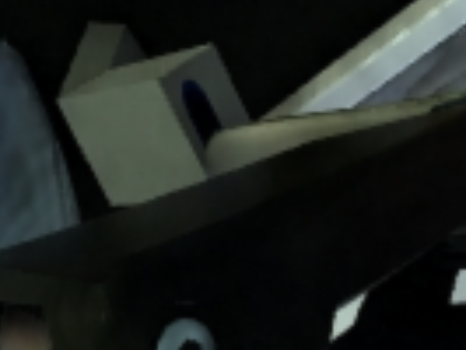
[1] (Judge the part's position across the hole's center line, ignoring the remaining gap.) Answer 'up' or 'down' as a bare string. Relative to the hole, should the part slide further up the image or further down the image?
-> up

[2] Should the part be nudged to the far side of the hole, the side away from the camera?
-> Yes

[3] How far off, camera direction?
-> 4.7 mm too close to the camera.
